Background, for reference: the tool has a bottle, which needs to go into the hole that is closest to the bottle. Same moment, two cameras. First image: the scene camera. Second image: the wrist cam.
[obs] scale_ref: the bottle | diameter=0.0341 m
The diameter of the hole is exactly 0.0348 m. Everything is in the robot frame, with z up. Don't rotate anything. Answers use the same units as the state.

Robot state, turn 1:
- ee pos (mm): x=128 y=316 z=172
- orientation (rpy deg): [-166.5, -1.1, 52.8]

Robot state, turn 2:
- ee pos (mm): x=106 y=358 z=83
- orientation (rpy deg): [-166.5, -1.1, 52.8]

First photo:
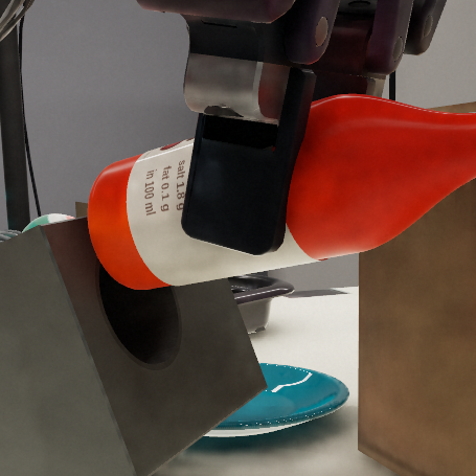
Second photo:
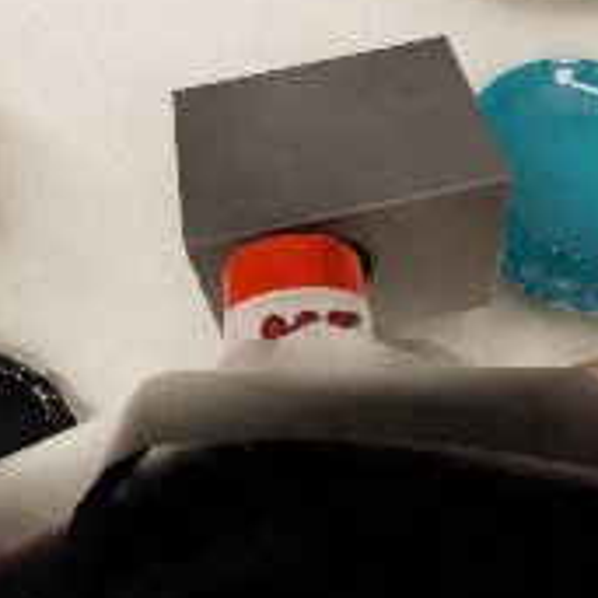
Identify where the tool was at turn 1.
x=128 y=316 z=172
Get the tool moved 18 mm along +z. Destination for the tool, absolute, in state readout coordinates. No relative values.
x=106 y=358 z=101
